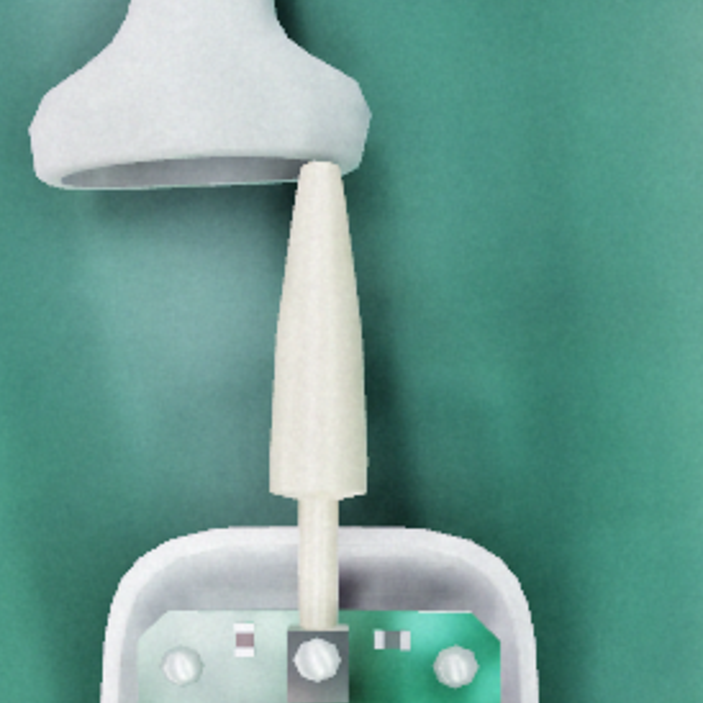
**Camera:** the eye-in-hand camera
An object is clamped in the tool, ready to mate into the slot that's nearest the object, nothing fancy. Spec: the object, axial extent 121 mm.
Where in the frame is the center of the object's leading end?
[320, 168]

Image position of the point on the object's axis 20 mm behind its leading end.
[318, 429]

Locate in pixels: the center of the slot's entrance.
[195, 171]

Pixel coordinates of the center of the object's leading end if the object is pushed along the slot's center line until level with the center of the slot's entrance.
[321, 148]

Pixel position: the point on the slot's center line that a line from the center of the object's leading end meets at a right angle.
[194, 189]

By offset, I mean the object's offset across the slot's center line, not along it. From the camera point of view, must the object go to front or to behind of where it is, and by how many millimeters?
To behind, 7.3 mm

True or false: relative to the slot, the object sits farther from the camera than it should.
False

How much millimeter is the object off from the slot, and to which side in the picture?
9.4 mm to the right

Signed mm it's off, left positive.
-9.4 mm

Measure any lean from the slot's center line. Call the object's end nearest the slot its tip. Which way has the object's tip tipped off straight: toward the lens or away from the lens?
Away from the lens, by 9°.

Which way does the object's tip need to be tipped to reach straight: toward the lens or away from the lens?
Toward the lens, by 9°.

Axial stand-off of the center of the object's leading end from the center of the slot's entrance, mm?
1.6 mm
